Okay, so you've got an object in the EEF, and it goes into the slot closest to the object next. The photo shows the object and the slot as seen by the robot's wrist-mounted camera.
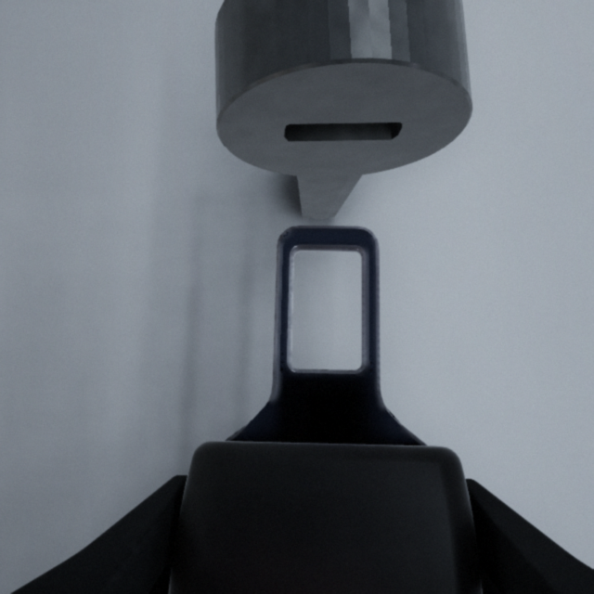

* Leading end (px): [327, 226]
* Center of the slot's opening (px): [342, 132]
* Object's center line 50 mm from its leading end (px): [324, 494]
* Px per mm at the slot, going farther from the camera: 2.0
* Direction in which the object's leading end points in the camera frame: [0.02, -0.98, 0.21]
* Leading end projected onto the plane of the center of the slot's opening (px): [322, 112]
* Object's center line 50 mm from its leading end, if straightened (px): [340, 492]
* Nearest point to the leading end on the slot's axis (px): [348, 238]

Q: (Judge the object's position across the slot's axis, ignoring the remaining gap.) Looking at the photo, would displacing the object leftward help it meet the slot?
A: No

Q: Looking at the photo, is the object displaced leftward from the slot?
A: Yes

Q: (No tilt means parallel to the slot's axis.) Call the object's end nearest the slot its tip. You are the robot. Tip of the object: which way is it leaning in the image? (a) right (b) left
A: a

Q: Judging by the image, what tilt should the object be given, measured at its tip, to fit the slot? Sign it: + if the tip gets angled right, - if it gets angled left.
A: -3°

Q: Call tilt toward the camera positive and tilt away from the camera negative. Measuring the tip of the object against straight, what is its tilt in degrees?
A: -3°

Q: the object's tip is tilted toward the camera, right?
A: no

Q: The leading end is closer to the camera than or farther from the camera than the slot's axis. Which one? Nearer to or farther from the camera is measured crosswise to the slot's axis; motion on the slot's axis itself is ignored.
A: Closer

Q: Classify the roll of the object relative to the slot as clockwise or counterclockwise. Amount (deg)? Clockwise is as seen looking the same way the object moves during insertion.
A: Counterclockwise, 5°
